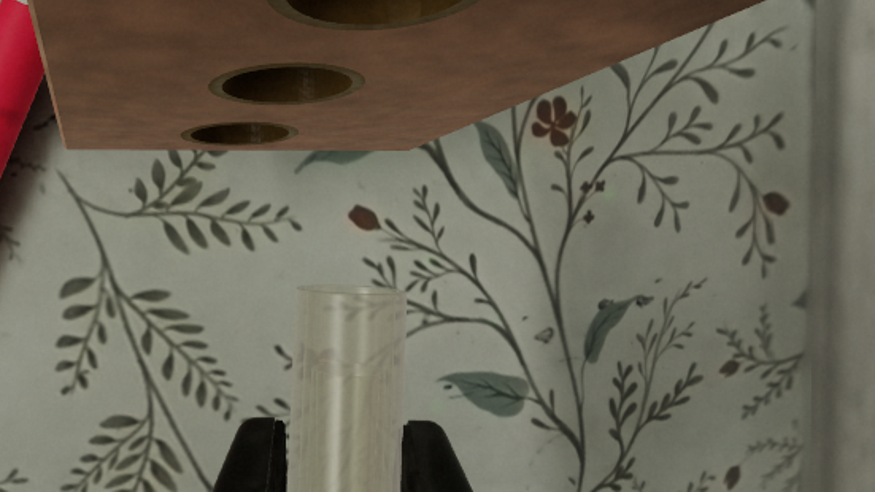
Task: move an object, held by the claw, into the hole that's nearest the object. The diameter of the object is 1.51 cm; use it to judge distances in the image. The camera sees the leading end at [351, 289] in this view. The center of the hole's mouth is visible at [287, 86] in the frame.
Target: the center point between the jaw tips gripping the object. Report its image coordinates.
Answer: [342, 458]
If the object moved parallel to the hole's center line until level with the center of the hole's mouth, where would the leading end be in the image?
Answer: [339, 87]
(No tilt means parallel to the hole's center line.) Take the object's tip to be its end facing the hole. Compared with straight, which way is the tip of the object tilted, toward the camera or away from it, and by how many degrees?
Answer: Toward the camera, 3°
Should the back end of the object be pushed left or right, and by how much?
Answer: Right, 5°
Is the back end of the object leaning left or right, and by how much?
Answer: Left, 5°
